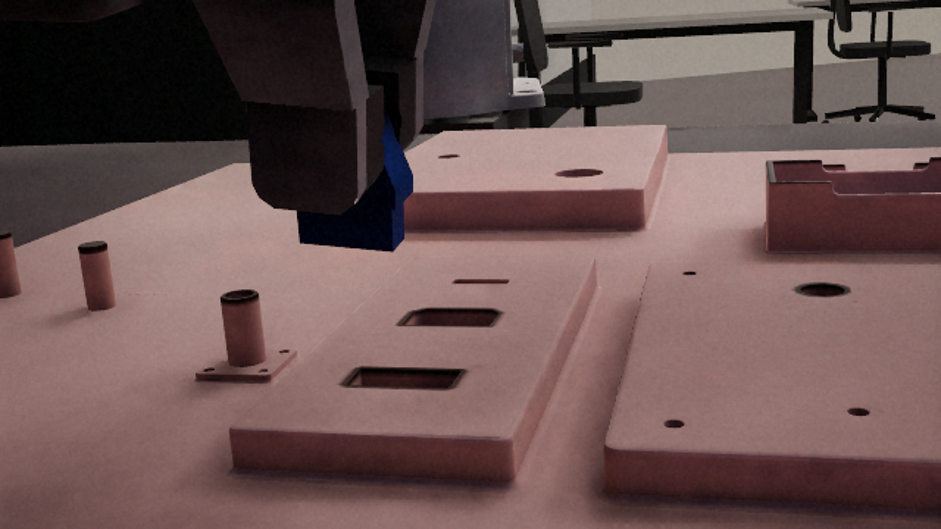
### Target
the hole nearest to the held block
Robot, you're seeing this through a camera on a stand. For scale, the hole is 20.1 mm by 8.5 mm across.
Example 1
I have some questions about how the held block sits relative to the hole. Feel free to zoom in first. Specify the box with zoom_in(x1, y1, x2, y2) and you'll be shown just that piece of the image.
zoom_in(220, 190, 520, 490)
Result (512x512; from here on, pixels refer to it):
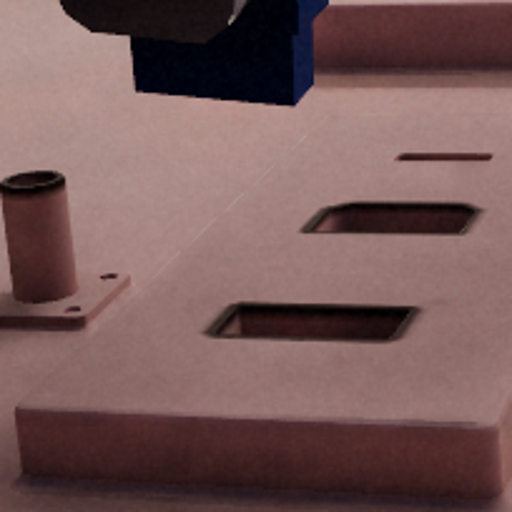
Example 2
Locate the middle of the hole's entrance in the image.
x=312, y=321
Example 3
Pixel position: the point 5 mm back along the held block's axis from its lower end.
x=222, y=43
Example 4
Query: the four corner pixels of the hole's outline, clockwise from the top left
x=238, y=305, x=409, y=309, x=391, y=338, x=213, y=333
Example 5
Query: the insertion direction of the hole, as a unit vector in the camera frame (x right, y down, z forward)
[0.06, 0.97, 0.25]
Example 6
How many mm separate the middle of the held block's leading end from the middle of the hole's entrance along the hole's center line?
27 mm
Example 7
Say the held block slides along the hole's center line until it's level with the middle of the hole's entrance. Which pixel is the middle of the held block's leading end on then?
x=247, y=331
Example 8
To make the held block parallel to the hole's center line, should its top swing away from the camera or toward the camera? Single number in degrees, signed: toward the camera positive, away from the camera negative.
-10
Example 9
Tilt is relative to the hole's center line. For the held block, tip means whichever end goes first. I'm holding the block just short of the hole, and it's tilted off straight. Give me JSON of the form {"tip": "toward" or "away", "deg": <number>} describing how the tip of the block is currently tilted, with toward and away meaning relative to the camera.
{"tip": "away", "deg": 10}
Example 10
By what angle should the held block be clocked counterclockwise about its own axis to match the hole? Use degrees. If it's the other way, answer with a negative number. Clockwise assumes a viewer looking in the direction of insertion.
2
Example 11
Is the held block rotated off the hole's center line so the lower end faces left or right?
left
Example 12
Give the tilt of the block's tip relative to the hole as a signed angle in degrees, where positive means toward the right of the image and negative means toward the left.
-2°
